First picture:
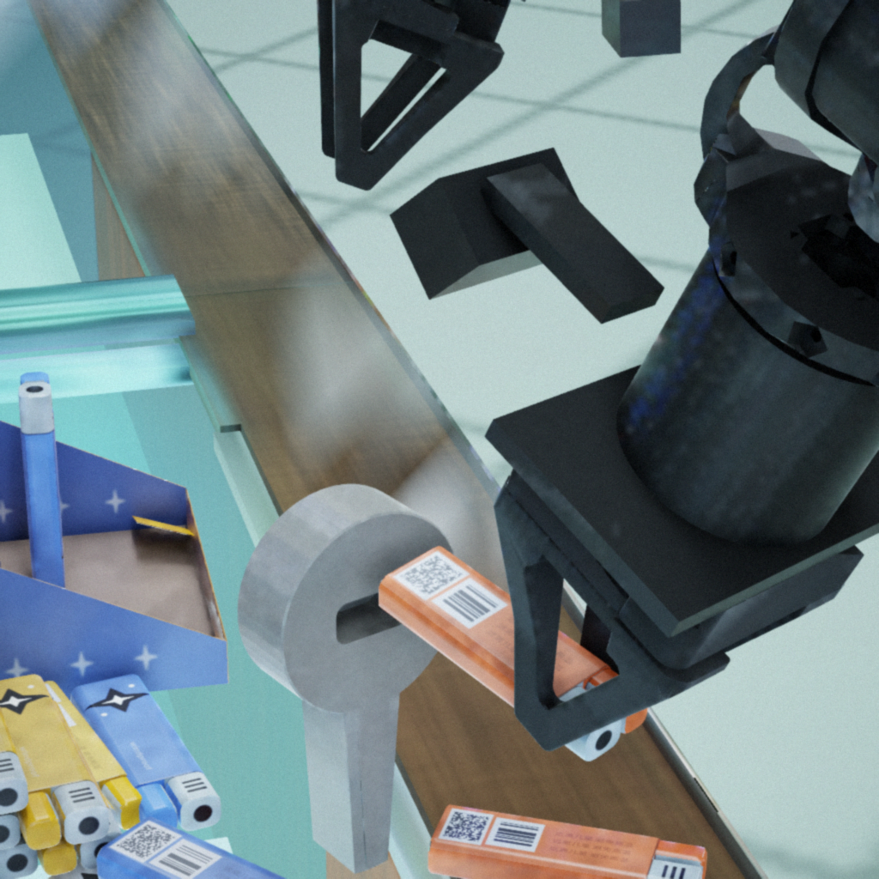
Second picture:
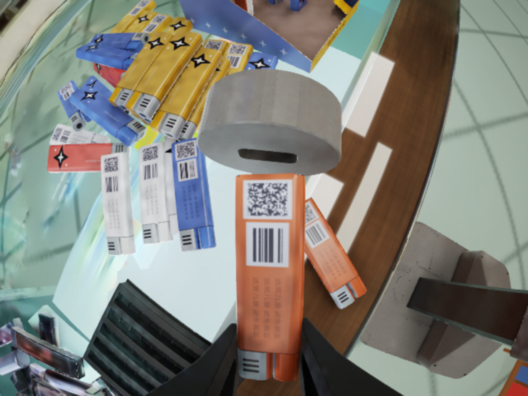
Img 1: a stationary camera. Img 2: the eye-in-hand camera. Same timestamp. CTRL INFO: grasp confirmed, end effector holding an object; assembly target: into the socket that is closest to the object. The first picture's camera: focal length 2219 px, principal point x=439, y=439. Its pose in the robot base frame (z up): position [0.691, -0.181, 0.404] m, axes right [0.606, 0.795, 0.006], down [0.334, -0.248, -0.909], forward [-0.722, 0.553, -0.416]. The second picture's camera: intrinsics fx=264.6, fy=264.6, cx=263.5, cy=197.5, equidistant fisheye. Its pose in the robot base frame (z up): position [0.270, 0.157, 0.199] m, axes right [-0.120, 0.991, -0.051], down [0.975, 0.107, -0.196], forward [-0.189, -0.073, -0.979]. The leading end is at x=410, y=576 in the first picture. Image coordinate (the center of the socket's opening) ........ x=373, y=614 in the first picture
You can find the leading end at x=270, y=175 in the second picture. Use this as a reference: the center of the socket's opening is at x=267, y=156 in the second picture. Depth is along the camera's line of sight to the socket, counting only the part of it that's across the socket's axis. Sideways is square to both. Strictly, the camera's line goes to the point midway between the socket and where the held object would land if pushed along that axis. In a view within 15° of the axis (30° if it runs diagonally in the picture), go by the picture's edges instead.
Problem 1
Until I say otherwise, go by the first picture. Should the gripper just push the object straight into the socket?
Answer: Not yet. Tilt the object's tail end 3 degrees toward the top of the picture and 11 degrees to the near side, pivoting on its leading end. Roll it 8 degrees clockwise, as seen from its tail end. Move the object 15.0 mm toward the bottom of the picture and 9.6 mm to the far side. Then slide it straight in.

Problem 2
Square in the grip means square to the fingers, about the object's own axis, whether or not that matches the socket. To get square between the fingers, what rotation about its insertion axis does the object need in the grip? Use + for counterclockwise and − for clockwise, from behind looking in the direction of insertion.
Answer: -10°

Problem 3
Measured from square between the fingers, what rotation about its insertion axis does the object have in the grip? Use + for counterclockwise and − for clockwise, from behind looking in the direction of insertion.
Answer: 10°

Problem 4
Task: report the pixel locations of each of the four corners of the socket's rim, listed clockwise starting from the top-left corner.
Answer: x=336, y=607, x=409, y=581, x=409, y=621, x=336, y=647

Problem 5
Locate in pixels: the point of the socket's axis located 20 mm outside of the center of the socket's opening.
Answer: x=414, y=641

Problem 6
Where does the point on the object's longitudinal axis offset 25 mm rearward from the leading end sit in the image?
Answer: x=470, y=620

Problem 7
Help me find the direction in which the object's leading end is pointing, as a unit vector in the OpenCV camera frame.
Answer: [-0.68, -0.46, 0.58]

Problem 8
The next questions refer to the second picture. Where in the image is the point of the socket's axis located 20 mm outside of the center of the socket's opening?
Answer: x=262, y=200

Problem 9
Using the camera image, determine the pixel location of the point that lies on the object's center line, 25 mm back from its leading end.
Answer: x=270, y=244

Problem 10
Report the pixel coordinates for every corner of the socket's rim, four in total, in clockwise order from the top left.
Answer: x=236, y=147, x=298, y=154, x=296, y=164, x=240, y=158

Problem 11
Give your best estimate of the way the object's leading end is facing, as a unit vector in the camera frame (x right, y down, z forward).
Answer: [0.00, -1.00, 0.03]

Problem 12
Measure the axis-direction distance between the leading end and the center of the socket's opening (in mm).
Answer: 13.7

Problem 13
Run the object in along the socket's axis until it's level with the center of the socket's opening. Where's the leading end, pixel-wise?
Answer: x=274, y=141

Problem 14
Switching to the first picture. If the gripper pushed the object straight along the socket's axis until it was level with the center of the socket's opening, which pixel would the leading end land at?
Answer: x=381, y=558

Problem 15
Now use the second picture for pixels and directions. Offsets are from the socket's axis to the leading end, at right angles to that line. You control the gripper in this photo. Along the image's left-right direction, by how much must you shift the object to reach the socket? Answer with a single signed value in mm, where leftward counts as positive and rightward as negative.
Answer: +1.9 mm

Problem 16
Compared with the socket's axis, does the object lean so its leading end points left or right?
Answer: Left
